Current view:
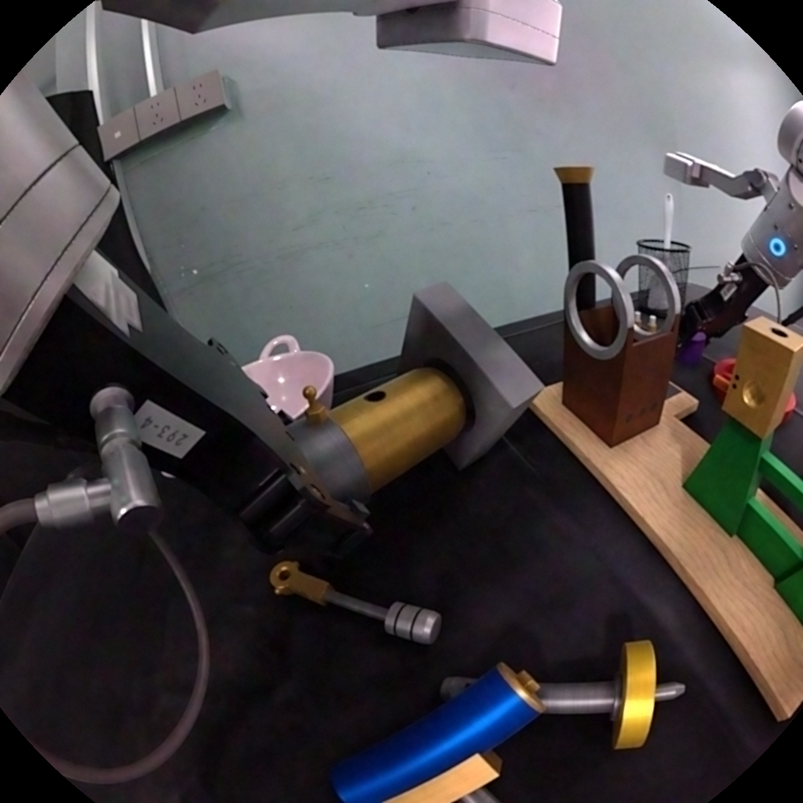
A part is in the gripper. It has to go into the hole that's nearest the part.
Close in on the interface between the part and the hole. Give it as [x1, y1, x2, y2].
[290, 300, 570, 580]
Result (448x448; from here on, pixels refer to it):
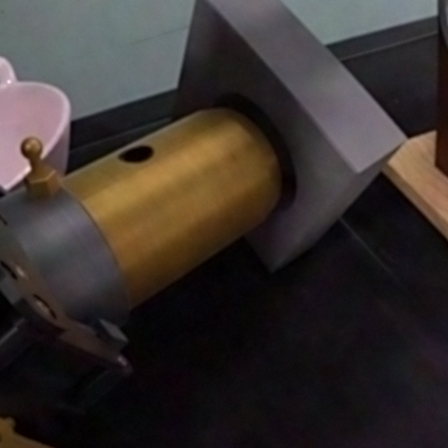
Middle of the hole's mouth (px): [251, 153]
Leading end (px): [237, 162]
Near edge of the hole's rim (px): [282, 136]
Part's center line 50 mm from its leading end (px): [138, 219]
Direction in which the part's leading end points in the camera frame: [0.75, -0.40, 0.52]
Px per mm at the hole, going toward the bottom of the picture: 2.5
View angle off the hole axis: 62°
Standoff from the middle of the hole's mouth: 5 mm

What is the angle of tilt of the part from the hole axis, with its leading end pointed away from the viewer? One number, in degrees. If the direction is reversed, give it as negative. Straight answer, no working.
10

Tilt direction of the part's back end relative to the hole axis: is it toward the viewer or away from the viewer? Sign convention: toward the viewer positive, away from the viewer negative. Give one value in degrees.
10

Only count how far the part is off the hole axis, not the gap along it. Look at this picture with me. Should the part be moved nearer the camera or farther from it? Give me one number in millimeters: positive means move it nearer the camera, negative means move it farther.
+4 mm
